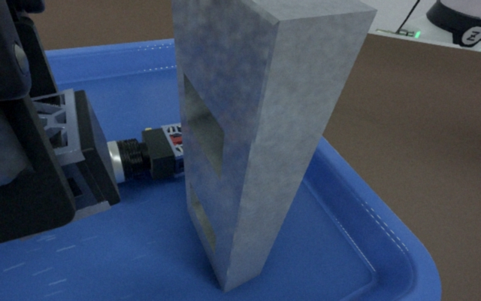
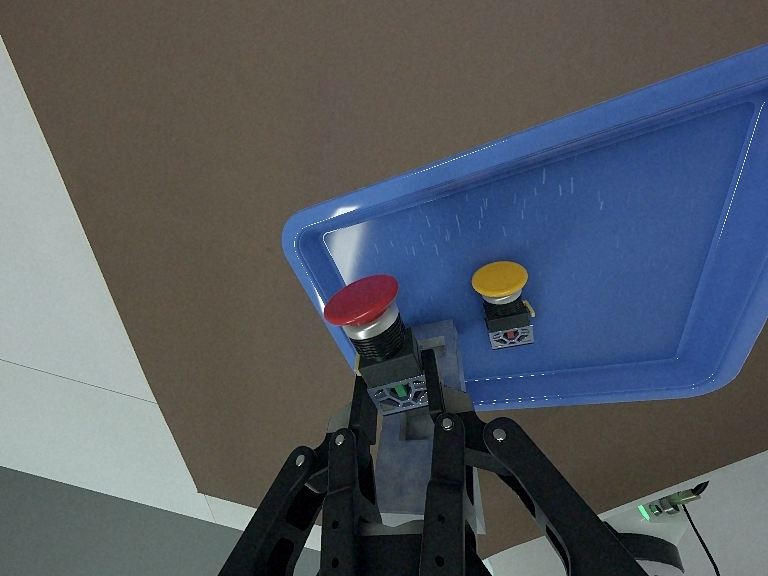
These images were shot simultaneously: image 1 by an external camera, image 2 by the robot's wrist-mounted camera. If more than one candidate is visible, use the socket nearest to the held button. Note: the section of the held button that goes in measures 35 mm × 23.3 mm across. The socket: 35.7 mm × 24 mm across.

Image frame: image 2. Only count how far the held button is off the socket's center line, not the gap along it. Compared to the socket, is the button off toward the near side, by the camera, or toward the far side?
Toward the near side, 2.8 mm.
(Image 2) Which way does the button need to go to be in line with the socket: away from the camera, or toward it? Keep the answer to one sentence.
It needs to go away from the camera.
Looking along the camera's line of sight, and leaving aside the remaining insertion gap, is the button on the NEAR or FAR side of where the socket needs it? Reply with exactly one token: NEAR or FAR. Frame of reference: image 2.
NEAR
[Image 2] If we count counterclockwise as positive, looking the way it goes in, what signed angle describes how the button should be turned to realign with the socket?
-8°
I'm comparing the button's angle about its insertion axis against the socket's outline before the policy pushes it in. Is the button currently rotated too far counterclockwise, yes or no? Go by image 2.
Yes.
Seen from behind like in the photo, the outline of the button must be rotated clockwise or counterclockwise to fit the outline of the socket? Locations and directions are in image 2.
clockwise
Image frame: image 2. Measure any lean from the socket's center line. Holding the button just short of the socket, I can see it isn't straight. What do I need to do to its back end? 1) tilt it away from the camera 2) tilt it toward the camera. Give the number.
2
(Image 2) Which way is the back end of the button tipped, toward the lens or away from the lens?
Away from the lens
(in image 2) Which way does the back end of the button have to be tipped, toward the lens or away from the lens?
Toward the lens
